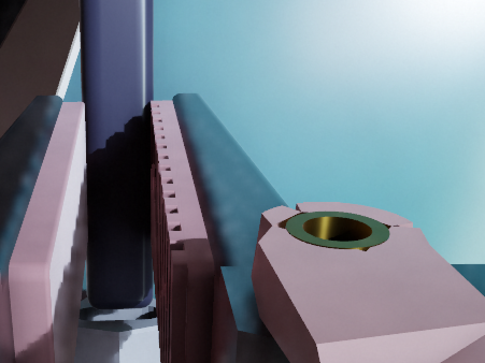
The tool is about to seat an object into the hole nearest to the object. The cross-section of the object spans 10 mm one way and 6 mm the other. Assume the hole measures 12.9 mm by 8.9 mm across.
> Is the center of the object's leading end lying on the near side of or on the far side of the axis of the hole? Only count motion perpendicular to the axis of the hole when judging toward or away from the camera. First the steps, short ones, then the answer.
Leading end at (120, 306), hole at (118, 312)
Gap along the axis ≈ 1.6 mm
Pushed straight in, it lands at (120, 316)
Its miss has a component of 3.7 px to the near side
Scale that way ≈ 1.57 px/mm
Offset = 3.7 / 1.57 = 2.4 mm
So: Near side
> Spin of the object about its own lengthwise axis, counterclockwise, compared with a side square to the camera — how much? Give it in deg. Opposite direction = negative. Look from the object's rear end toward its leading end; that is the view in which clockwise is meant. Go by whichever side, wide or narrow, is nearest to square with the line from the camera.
+6
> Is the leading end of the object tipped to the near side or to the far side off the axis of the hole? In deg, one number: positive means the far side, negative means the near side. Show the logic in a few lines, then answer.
If it were straight, the object would be seen about 77° from end-on
It's seen about 72° from end-on
Its rear end leans 77 - 72 = 5° to the near side, so its leading end points to the far side
So: +5
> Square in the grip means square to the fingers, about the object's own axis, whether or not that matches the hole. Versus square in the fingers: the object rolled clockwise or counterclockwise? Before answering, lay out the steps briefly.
Across its leading end, its midline runs from (88, 308) to (151, 305)
Square in the fingers, that would run from (88, 306) to (152, 306)
So it's rolled about 7° counterclockwise
So: Counterclockwise
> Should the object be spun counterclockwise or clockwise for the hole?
Clockwise
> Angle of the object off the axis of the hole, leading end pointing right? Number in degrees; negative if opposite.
-1
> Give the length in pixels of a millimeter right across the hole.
6.4
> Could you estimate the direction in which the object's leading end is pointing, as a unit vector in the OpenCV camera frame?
[0.01, 0.96, 0.29]
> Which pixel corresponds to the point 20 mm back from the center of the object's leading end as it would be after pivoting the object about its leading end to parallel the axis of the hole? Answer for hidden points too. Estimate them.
(116, 174)
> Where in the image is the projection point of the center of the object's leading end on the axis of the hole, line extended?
(118, 303)
